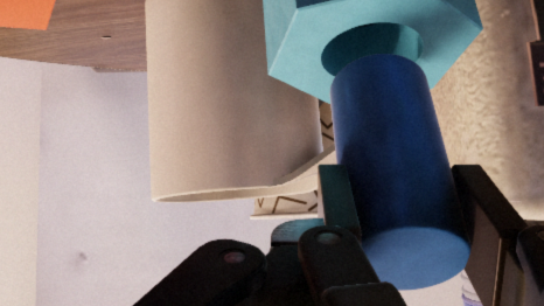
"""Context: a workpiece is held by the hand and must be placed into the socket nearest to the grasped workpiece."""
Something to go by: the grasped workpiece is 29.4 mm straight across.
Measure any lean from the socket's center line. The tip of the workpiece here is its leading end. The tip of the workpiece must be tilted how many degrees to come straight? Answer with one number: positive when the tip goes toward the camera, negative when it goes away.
+14°

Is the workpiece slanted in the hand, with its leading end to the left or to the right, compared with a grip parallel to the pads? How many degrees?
1 degree left
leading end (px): (377, 88)
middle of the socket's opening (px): (371, 54)
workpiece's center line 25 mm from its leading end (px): (389, 151)
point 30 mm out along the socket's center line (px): (386, 138)
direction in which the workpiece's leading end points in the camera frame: [0.01, -0.70, 0.71]
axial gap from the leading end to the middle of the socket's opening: 13 mm
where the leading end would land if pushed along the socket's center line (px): (371, 54)
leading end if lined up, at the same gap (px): (377, 88)
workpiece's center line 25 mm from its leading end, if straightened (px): (391, 163)
